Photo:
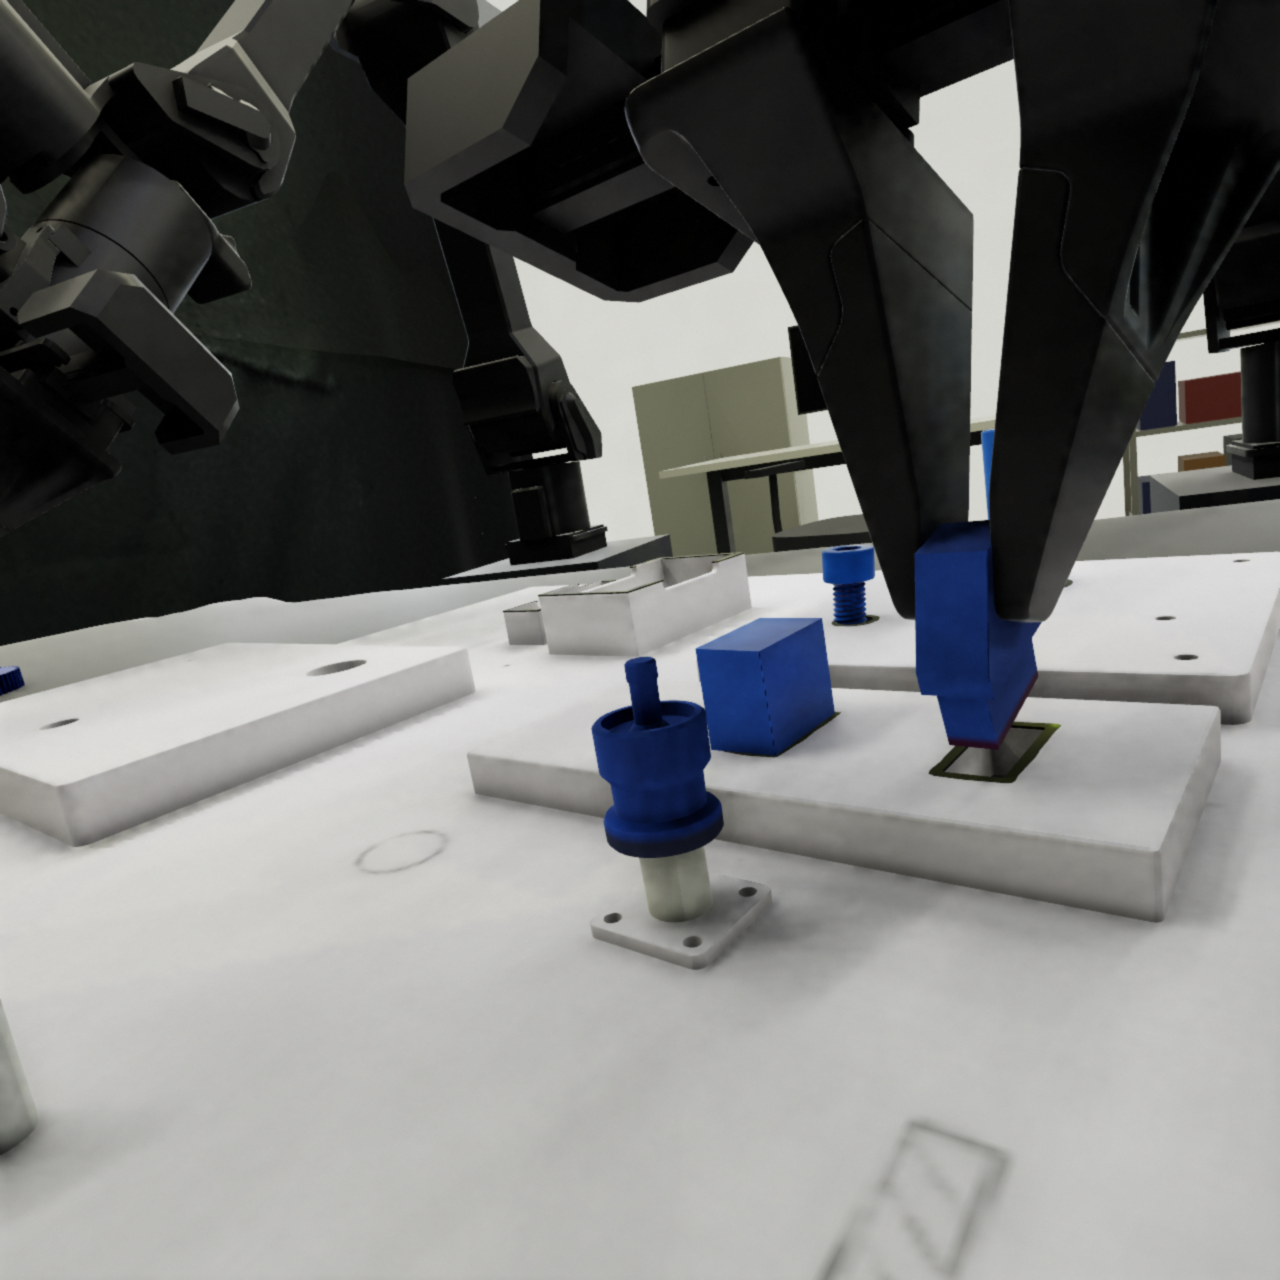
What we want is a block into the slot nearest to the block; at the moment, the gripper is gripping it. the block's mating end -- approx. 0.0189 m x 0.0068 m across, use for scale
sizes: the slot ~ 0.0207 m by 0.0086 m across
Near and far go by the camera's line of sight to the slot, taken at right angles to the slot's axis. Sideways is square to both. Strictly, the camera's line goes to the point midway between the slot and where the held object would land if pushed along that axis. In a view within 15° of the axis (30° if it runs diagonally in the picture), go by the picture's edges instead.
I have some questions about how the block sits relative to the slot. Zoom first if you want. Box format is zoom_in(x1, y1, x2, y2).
zoom_in(760, 440, 1240, 920)
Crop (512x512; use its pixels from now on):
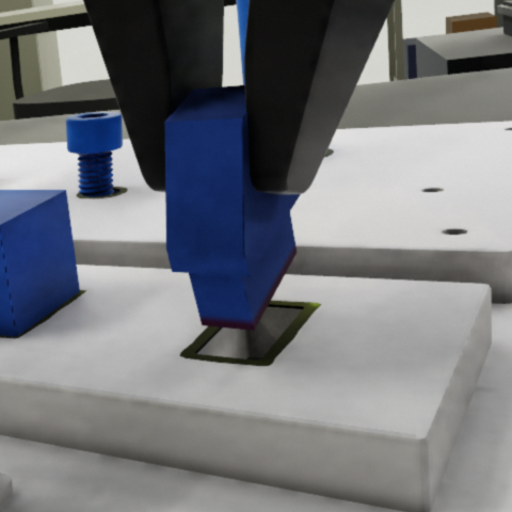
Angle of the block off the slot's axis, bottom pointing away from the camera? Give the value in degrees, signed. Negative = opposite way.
+13.7
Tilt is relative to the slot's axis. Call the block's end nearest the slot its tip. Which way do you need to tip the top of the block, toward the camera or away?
away
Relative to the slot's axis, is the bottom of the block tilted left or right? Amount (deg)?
5.0° right
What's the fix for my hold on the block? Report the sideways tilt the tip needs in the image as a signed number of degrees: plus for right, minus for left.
-5.0°
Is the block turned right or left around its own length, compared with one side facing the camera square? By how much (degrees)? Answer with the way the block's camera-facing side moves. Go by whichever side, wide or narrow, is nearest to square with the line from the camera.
22.5° left
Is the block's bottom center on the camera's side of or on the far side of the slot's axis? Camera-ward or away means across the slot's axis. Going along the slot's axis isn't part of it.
camera's side
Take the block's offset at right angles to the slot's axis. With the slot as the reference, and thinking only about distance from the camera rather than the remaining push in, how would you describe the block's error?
Closer to the camera than the target
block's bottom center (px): [250, 288]
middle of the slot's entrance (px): [251, 329]
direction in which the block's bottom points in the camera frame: [0.32, 0.87, 0.38]
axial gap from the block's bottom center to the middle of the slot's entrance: 7.4 mm
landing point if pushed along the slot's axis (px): [254, 341]
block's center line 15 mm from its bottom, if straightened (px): [241, 176]
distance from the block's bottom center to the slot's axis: 4.5 mm
